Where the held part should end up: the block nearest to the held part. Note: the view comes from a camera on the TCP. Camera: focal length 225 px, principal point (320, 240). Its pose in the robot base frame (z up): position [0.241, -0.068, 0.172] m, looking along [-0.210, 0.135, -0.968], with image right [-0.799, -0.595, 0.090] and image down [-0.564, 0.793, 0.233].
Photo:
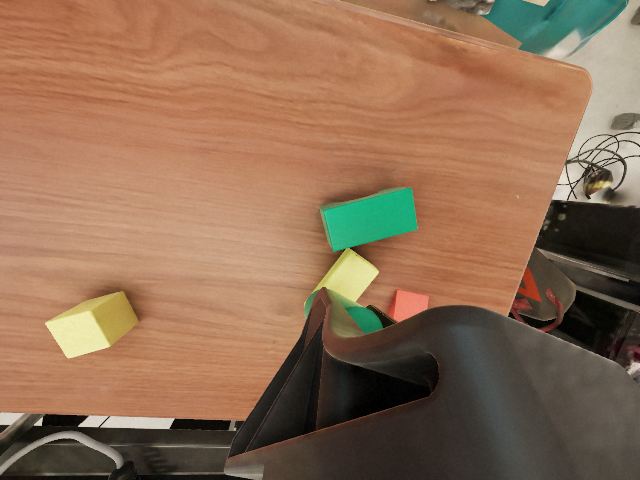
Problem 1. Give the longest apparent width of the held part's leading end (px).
42 px
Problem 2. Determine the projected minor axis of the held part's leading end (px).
39 px
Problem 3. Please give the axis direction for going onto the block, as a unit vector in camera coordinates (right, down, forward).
[-0.09, -0.23, 0.97]
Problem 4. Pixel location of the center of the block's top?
(341, 292)
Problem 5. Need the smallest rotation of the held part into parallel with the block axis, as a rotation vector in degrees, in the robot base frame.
[-18, -2, 0]
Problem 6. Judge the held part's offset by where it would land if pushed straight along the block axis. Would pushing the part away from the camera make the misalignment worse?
Yes
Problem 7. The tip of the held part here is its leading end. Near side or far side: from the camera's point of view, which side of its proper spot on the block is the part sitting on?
Far side
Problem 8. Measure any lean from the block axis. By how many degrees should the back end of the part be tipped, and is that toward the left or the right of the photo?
12.5°, toward the left.
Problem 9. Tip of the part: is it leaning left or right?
Left.
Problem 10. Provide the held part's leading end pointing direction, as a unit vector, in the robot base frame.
[-0.04, 0.31, -0.95]
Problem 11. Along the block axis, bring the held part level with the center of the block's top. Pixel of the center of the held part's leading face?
(322, 302)
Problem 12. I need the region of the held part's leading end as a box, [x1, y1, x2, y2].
[303, 288, 343, 329]
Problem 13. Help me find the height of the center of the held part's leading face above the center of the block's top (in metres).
0.0094 m
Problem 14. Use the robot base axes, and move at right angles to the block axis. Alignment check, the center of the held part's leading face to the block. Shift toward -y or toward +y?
-y
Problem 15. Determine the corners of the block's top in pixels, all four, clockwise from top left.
(351, 251), (380, 272), (332, 330), (303, 312)
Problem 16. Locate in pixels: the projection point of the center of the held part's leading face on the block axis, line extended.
(344, 298)
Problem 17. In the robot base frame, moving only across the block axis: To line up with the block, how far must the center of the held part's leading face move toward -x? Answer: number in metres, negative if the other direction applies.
0.0073
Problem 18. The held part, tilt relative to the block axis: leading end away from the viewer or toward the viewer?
away
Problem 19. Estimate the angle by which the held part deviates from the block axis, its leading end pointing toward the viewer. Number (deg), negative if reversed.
-13.1
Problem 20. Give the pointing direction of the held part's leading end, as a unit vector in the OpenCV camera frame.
[-0.23, 0.04, 0.97]
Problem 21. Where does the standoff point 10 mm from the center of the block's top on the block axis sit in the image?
(344, 299)
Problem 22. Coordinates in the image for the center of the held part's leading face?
(323, 308)
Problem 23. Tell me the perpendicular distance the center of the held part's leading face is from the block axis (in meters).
0.0166 m
